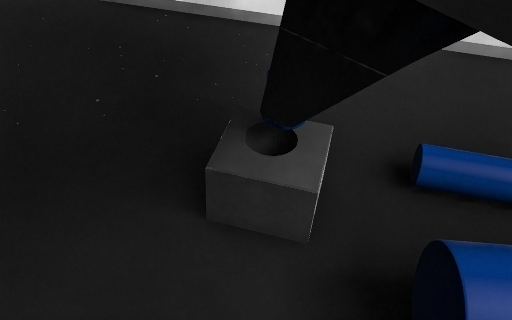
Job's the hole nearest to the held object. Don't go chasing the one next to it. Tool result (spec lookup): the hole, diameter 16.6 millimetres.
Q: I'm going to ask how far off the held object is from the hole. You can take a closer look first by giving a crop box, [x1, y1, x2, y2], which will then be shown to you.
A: [190, 50, 340, 200]
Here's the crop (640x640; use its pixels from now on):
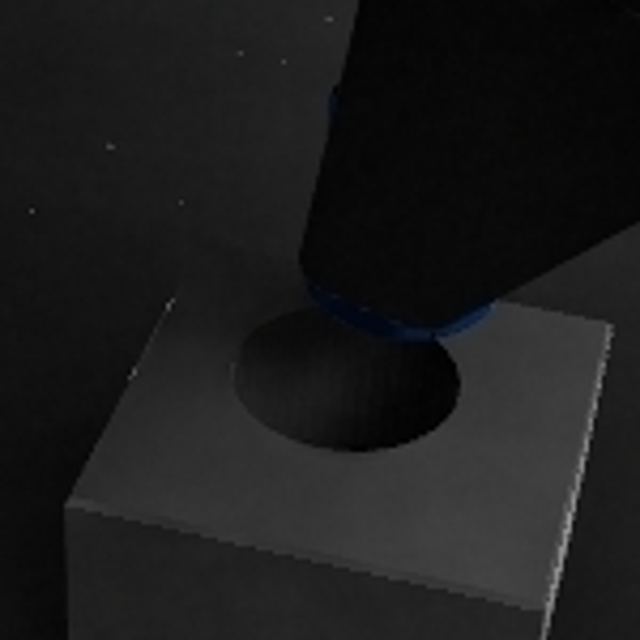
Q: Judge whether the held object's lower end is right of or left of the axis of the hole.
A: Right
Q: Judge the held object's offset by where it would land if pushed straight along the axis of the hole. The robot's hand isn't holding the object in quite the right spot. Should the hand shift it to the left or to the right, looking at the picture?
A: It should shift it to the left.
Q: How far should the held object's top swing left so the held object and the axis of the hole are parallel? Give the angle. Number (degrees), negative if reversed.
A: 1
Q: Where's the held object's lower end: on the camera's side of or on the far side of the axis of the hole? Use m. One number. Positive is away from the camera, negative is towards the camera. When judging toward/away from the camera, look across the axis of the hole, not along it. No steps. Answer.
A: 0.007
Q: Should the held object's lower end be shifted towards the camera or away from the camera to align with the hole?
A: Towards
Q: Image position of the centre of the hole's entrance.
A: (346, 376)
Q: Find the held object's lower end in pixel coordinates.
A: (400, 283)
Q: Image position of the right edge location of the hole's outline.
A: (460, 388)
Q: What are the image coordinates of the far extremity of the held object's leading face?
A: (405, 227)
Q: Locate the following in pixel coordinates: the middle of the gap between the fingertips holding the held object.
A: (393, 241)
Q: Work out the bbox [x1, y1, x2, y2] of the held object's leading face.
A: [302, 226, 497, 344]
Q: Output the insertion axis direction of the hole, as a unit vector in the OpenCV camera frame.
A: [-0.06, 0.74, 0.67]
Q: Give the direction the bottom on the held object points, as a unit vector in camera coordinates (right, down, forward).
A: [-0.07, 0.75, 0.66]
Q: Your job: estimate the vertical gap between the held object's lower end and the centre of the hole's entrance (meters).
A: 0.004
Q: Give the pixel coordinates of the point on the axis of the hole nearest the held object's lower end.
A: (349, 336)
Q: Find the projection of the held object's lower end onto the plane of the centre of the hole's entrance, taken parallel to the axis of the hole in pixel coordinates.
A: (395, 322)
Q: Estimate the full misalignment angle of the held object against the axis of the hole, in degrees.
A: 1
